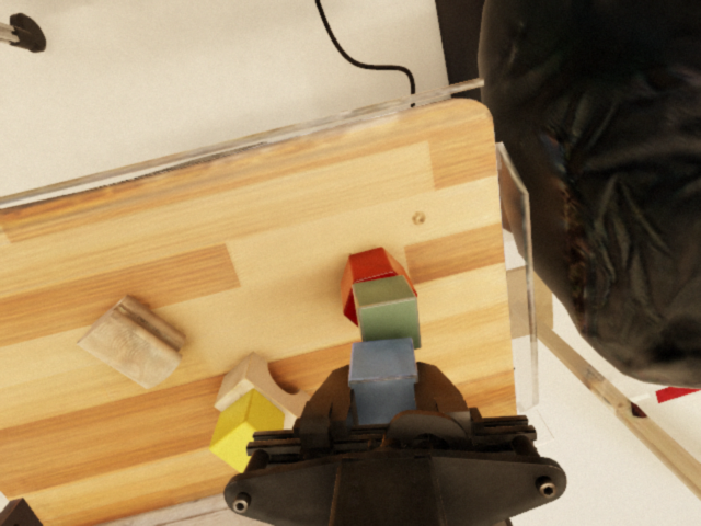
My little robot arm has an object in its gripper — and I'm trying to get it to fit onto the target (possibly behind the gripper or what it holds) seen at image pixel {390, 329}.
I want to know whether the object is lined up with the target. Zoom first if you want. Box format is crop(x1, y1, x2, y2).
crop(280, 230, 480, 430)
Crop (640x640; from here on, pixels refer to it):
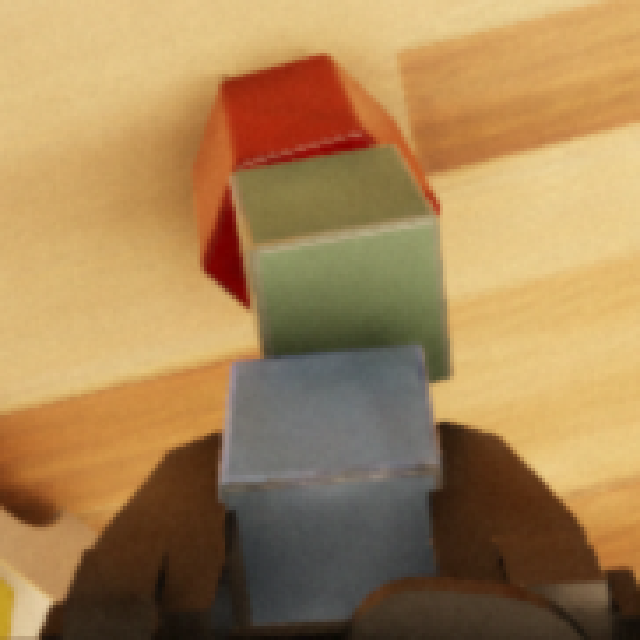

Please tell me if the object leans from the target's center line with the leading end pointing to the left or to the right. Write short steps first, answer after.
Leading end at [332, 428]
20 mm back along its center line: [344, 517]
If it were straight, that would be at [358, 515]
The difference has a component of 13.4 px to the left
At about 7.19 px/mm, that's 13.4 / 7.19 = 1.9 mm
Its back end leans asin(1.9 / 20) = 5° that way, so its leading end points to the right
Answer: Right

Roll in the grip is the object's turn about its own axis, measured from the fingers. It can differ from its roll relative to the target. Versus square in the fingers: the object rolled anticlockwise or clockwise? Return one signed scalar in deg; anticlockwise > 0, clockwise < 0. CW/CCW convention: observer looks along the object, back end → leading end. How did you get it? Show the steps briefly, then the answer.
Across its leading end, its midline runs from [239, 437] to [426, 419]
Square in the fingers, that would run from [239, 438] to [426, 418]
So it's rolled about 1° clockwise
Answer: -1

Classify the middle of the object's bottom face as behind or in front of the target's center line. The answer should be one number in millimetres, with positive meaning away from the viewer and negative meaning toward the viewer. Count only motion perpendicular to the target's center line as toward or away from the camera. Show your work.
Leading end at [332, 428], target at [353, 317]
Gap along the axis ≈ 2.8 mm
Pushed straight on, it lands at [329, 418]
Its miss has a component of 87.9 px away from the viewer
Scale that way ≈ 5.49 px/mm
Offset = 87.9 / 5.49 = 16.0 mm
Answer: +16.0

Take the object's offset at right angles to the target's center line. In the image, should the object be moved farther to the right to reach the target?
Yes

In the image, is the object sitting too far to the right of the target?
No

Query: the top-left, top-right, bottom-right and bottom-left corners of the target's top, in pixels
[247, 246], [441, 215], [453, 384], [270, 414]

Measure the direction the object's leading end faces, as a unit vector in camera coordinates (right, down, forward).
[0.00, -0.36, 0.93]

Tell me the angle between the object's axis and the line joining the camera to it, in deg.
37

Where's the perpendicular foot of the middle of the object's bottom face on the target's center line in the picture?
[357, 327]
